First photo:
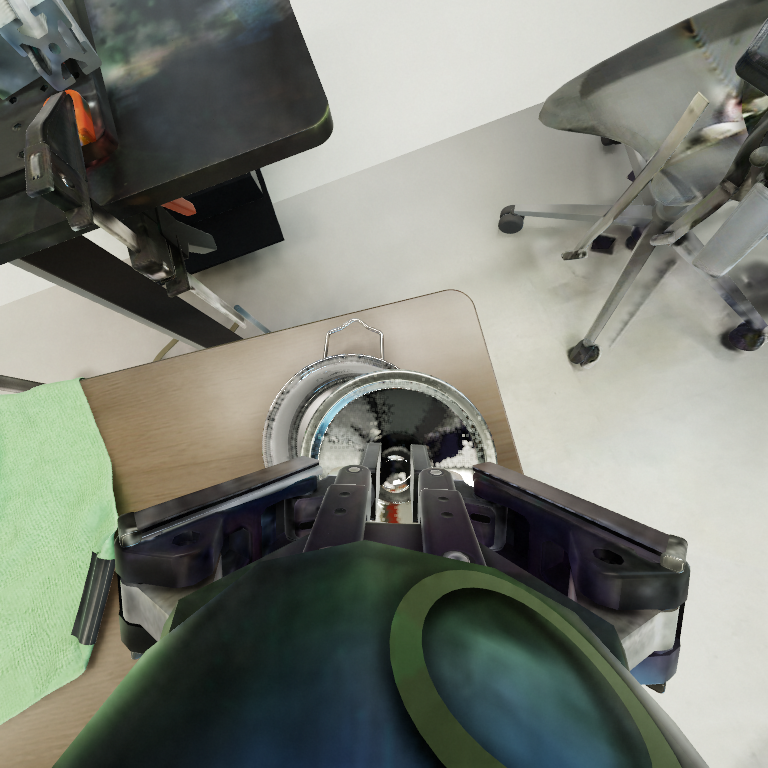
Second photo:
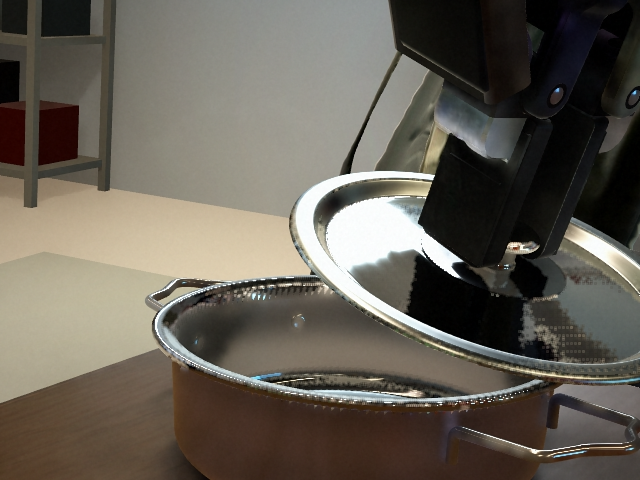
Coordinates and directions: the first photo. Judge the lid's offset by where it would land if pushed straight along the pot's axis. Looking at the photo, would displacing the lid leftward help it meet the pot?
Yes

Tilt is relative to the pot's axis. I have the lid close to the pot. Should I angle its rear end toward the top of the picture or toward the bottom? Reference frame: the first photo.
Top

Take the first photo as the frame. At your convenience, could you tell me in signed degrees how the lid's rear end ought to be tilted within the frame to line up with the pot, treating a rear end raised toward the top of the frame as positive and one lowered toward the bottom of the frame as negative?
+16.1°

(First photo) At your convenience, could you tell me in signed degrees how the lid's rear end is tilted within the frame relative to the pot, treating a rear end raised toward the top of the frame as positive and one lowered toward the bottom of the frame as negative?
-16.1°

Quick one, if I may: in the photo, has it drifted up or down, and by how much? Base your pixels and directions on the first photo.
Down, 13.6 mm

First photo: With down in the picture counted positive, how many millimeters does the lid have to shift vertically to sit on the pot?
-13.6 mm
